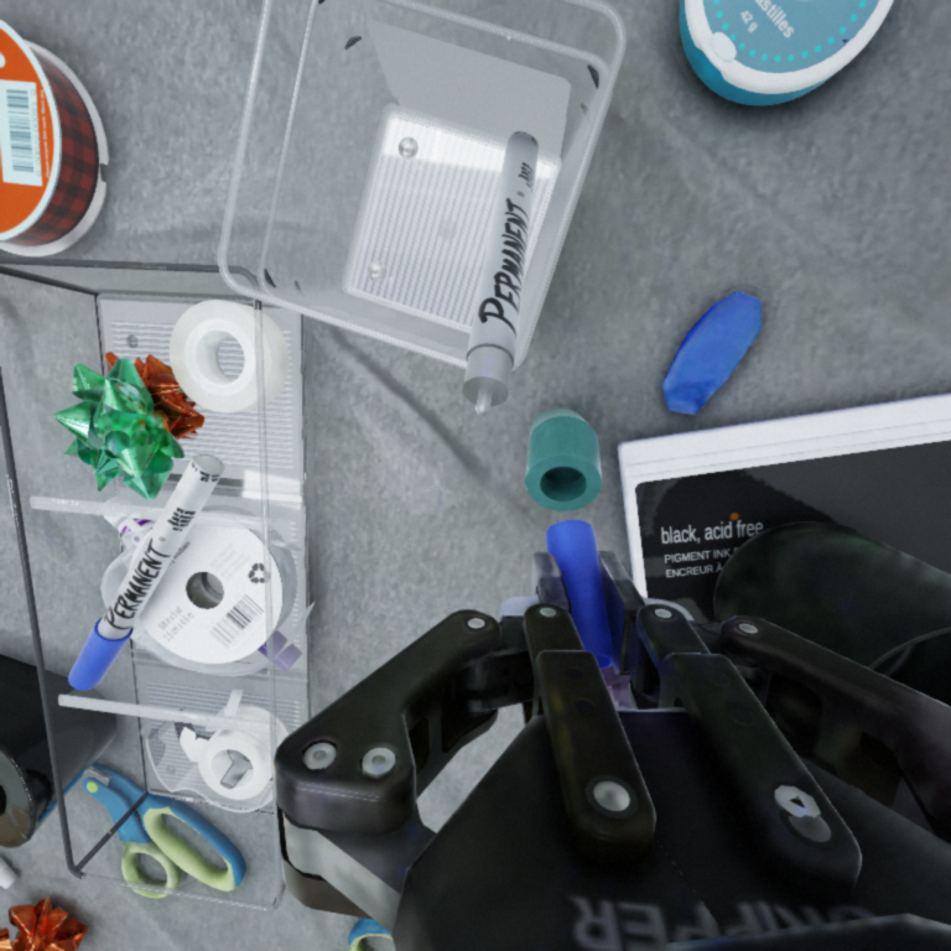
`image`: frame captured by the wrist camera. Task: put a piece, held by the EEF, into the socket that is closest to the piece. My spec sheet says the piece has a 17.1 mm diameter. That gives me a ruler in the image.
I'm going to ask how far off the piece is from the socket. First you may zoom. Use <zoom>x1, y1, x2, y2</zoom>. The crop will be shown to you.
<zoom>430, 430, 690, 690</zoom>
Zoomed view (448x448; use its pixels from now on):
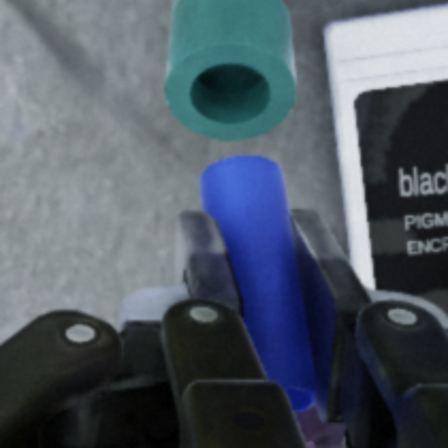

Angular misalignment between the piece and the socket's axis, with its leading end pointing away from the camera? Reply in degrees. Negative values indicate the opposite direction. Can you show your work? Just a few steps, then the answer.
Leading end at (240, 177)
30 mm back along its center line: (261, 318)
If it were straight, that would be at (242, 301)
The difference has a component of 20.0 px further from the camera
At about 3.36 px/mm, that's 20.0 / 3.36 = 6.0 mm
Its back end leans asin(6.0 / 30) = 12° that way, so its leading end points nearer to the camera
So: -12

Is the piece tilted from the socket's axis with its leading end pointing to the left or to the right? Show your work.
Leading end at (240, 177)
30 mm back along its center line: (261, 318)
If it were straight, that would be at (242, 301)
The difference has a component of 19.8 px to the right
At about 5.72 px/mm, that's 19.8 / 5.72 = 3.5 mm
Its back end leans asin(3.5 / 30) = 7° that way, so its leading end points to the left
So: Left

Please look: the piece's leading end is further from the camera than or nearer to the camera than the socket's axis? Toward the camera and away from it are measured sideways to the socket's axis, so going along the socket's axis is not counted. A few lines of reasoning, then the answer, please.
Leading end at (240, 177), socket at (230, 94)
Gap along the axis ≈ 28.1 mm
Pushed straight in, it lands at (239, 88)
Its miss has a component of 6.3 px nearer to the camera
Scale that way ≈ 3.32 px/mm
Offset = 6.3 / 3.32 = 1.9 mm
So: Nearer

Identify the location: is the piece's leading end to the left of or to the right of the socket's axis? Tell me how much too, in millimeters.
2.2 mm right
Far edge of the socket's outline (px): (230, 123)
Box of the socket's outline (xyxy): [190, 63, 270, 123]
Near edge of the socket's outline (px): (229, 63)
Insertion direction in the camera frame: [0.13, -0.64, 0.76]
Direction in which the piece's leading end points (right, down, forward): [-0.01, -0.77, 0.63]
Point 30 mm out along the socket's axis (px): (229, 191)
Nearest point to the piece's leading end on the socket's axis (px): (229, 184)
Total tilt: 13°
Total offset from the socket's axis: 2.9 mm
